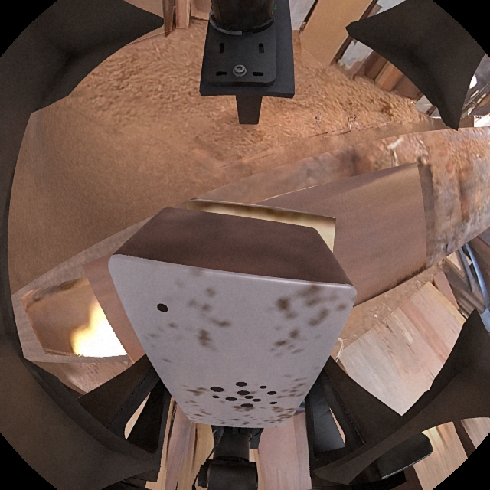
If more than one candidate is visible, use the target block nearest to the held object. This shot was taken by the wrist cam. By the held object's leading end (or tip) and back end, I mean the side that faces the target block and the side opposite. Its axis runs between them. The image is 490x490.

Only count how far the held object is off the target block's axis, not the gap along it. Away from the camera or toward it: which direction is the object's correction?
Away from the camera.
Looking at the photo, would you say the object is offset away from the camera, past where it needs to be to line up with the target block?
No
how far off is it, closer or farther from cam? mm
closer, 8.6 mm
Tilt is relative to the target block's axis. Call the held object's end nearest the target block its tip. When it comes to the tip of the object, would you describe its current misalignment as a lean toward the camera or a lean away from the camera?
Toward
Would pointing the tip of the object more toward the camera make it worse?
Yes
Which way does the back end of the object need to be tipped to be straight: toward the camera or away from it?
The back end needs to be tipped toward the camera.
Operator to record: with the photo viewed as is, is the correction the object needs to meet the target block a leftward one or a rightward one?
Rightward
